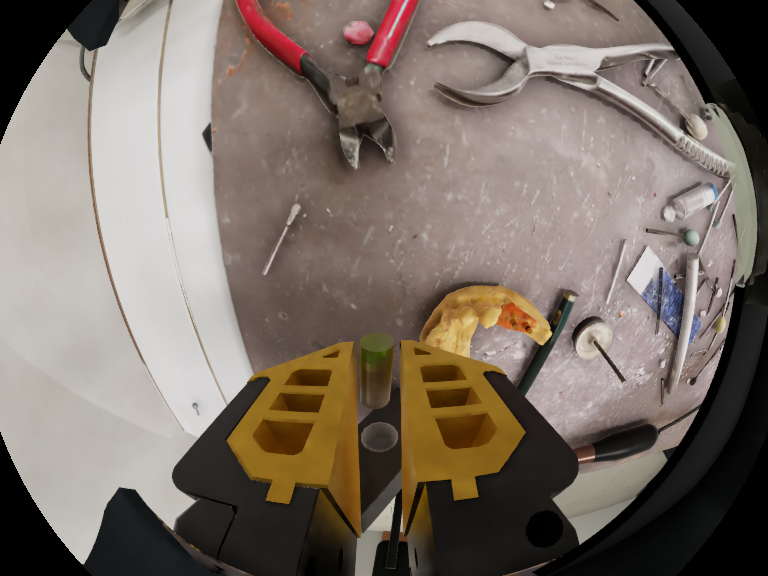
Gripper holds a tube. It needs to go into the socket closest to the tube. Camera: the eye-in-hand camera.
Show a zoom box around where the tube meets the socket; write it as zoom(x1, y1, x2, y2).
zoom(240, 320, 460, 540)
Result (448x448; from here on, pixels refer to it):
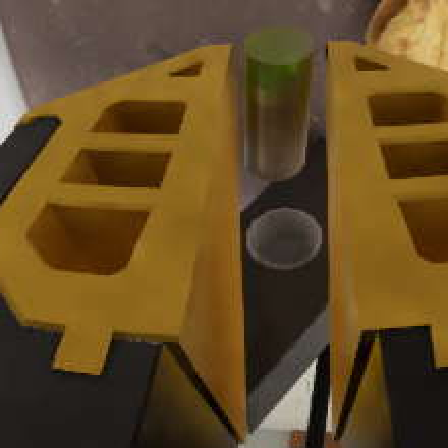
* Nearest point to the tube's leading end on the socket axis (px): [288, 144]
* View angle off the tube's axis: 44 degrees
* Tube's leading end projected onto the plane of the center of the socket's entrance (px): [272, 251]
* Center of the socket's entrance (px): [284, 237]
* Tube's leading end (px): [274, 159]
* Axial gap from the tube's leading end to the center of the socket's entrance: 31.4 mm
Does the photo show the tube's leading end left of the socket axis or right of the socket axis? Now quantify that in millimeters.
2.6 mm left
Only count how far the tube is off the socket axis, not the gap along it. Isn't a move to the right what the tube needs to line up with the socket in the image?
Yes
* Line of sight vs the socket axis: 36 degrees
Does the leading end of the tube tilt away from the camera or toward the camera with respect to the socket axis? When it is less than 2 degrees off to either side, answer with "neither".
neither
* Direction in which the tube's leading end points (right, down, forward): [-0.04, 0.92, 0.39]
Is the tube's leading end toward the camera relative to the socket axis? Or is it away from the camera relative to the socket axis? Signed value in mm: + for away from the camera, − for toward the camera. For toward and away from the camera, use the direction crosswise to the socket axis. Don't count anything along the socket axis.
-4.3
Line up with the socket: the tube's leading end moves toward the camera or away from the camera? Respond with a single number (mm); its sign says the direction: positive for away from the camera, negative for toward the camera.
4.3
